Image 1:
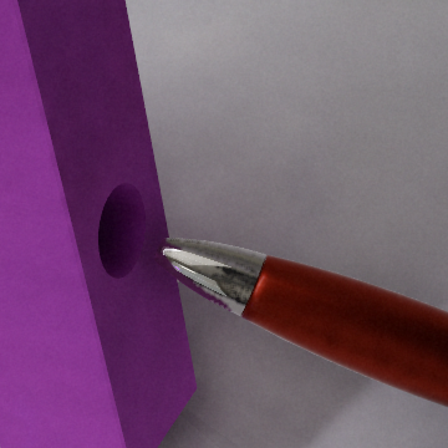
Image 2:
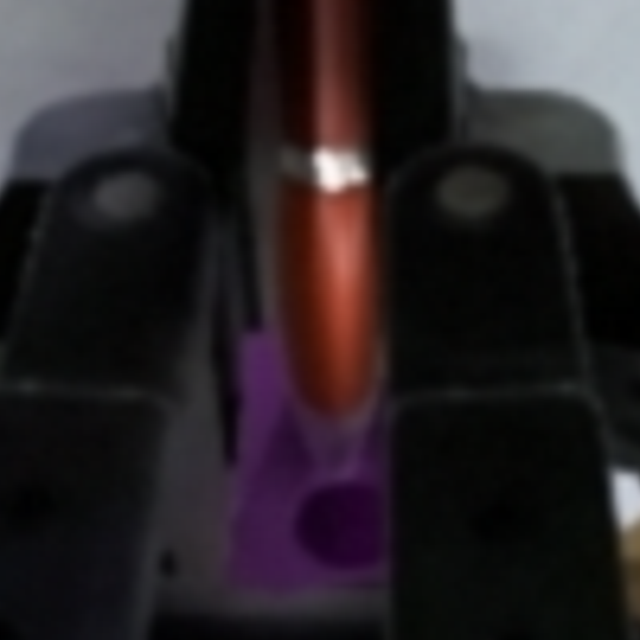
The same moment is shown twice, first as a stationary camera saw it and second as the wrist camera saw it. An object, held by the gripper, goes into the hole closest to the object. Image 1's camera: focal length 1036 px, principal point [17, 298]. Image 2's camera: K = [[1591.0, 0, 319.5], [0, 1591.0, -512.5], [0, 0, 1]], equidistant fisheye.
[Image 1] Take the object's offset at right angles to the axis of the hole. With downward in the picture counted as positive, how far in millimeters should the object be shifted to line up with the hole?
-2 mm
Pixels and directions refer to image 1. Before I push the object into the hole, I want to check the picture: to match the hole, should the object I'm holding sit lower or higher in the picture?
higher
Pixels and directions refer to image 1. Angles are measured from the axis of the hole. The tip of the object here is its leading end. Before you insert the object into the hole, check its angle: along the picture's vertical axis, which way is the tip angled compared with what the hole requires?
Up
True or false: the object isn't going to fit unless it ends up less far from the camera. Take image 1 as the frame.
True
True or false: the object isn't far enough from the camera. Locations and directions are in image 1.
False
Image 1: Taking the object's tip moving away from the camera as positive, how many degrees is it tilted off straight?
-24°
